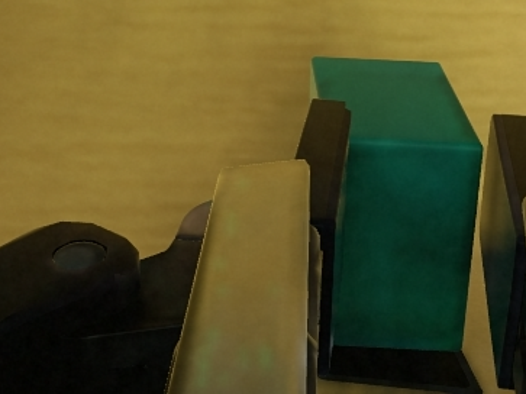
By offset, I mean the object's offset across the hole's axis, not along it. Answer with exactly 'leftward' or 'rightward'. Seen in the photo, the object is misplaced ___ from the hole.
leftward
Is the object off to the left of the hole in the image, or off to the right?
It's off to the left.
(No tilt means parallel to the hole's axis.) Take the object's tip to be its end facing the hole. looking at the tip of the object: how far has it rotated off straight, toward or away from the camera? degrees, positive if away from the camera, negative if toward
+13.6°
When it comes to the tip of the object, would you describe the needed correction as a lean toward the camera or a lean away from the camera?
Toward
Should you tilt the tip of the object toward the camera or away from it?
toward
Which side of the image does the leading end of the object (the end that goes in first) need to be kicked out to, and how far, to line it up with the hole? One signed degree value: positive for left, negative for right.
3.1°
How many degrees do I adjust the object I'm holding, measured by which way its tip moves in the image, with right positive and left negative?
-3.1°
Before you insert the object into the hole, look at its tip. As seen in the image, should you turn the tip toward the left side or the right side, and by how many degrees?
The left side, 3.1 degrees
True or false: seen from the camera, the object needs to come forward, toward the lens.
False
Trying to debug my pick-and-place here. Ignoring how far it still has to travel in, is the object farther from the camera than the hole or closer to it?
Closer
